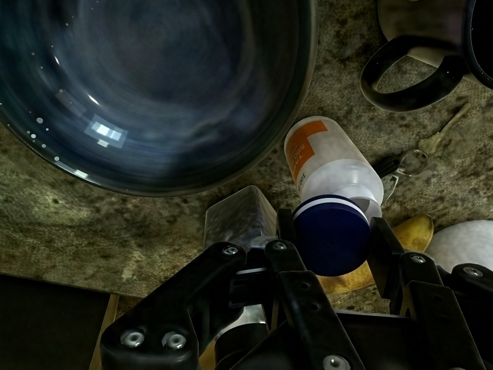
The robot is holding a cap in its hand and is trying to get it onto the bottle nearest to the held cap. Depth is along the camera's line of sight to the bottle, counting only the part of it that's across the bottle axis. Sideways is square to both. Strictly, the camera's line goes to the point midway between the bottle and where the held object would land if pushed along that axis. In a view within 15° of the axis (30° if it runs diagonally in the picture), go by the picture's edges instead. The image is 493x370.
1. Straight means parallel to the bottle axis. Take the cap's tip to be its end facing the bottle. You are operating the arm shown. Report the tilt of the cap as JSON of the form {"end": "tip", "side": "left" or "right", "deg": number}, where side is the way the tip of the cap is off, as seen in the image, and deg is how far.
{"end": "tip", "side": "right", "deg": 4}
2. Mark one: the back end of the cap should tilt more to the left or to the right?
right
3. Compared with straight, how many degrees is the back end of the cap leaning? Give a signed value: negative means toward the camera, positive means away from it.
-11°
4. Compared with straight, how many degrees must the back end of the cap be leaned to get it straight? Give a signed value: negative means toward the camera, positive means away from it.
+11°
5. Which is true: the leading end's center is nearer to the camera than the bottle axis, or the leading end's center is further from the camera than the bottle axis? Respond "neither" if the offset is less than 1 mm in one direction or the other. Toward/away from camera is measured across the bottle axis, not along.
Nearer
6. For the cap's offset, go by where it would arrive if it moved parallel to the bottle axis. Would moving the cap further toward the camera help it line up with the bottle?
No
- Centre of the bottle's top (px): [354, 219]
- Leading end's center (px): [327, 229]
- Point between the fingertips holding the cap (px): [326, 228]
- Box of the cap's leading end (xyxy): [287, 193, 367, 261]
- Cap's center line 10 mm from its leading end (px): [329, 240]
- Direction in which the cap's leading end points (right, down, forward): [0.10, -0.40, 0.91]
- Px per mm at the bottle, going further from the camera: 1.3
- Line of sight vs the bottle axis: 42 degrees
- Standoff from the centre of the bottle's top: 0.0157 m
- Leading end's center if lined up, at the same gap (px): [363, 238]
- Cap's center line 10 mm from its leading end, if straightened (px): [332, 242]
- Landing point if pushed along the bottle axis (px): [319, 211]
